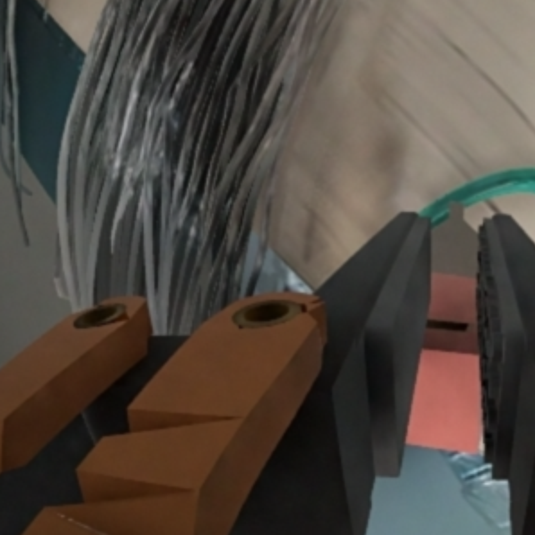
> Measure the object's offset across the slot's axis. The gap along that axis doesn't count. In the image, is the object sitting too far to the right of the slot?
Yes
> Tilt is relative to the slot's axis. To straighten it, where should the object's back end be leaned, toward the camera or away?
It should be leaned away from the camera.
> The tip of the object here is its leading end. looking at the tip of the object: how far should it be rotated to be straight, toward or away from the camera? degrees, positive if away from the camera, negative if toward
-16°
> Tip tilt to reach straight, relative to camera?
16° toward the camera.
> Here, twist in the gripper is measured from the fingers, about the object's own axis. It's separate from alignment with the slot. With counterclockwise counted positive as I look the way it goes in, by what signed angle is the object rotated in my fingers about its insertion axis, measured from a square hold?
-11°
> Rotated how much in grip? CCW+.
-11°
